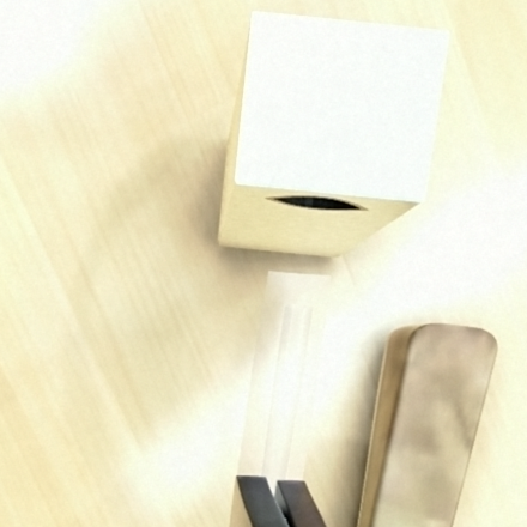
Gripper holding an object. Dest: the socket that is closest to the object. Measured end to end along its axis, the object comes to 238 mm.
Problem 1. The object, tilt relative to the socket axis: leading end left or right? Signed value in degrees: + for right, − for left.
+1
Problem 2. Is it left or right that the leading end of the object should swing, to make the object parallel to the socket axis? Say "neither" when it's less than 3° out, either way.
neither
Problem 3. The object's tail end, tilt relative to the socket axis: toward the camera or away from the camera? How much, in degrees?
away, 14°
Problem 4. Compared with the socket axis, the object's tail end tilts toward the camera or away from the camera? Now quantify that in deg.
away, 14°
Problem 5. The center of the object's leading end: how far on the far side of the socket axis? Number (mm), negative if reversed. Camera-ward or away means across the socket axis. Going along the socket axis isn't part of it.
+5.5
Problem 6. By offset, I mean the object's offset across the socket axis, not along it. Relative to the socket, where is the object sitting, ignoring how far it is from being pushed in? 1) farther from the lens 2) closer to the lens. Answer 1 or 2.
1
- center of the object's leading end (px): [299, 273]
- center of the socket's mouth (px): [317, 203]
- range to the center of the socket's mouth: 15.7 cm
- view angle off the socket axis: 78°
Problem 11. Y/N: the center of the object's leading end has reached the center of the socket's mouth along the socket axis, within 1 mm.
no
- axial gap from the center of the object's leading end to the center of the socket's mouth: 13.1 mm
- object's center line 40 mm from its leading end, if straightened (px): [277, 458]
